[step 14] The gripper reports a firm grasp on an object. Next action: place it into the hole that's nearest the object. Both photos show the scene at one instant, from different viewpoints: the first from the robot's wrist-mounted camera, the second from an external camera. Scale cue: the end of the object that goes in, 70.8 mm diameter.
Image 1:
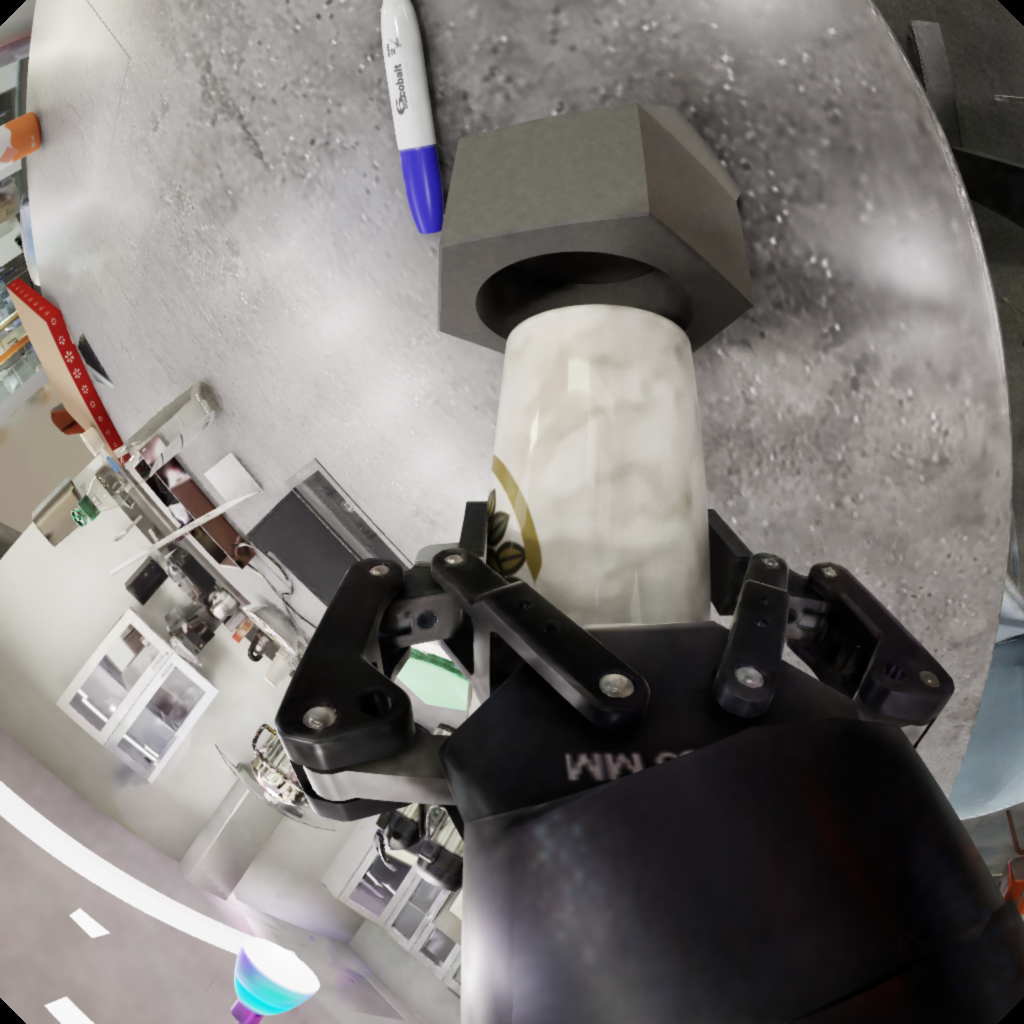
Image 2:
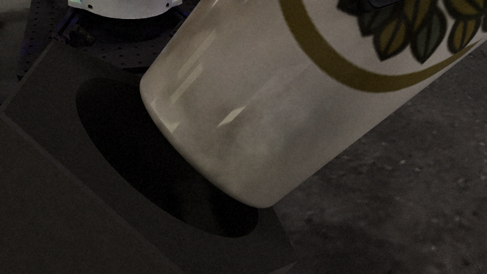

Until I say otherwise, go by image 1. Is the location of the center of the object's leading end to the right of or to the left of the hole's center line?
Right
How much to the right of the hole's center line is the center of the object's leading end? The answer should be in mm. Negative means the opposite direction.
5.0
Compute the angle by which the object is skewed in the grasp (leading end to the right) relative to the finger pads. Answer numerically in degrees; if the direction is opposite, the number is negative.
0
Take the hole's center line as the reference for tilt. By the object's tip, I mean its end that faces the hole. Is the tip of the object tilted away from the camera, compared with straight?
No
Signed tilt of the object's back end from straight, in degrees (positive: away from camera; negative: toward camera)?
+3°
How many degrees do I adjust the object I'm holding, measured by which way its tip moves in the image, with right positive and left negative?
2°
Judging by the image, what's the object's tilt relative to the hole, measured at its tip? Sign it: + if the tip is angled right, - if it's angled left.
-2°
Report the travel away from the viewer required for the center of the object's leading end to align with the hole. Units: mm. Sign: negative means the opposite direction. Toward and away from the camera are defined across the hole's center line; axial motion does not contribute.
-7.4
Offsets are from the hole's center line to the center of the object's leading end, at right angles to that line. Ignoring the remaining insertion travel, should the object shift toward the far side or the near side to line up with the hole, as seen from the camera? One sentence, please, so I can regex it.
It should shift toward the near side.
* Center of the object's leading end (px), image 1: [598, 340]
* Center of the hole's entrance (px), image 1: [584, 314]
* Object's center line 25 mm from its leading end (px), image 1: [598, 407]
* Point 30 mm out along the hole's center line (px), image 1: [582, 393]
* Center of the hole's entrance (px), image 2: [179, 150]
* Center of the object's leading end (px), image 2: [207, 143]
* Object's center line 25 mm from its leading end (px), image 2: [254, 95]
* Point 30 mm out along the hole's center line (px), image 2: [234, 87]
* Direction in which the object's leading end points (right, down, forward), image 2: [-0.70, 0.69, 0.18]
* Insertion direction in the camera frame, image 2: [-0.66, 0.72, 0.22]
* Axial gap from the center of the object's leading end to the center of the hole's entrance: 6.9 mm
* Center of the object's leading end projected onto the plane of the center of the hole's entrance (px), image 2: [195, 156]
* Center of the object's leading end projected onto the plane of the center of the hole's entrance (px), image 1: [598, 324]
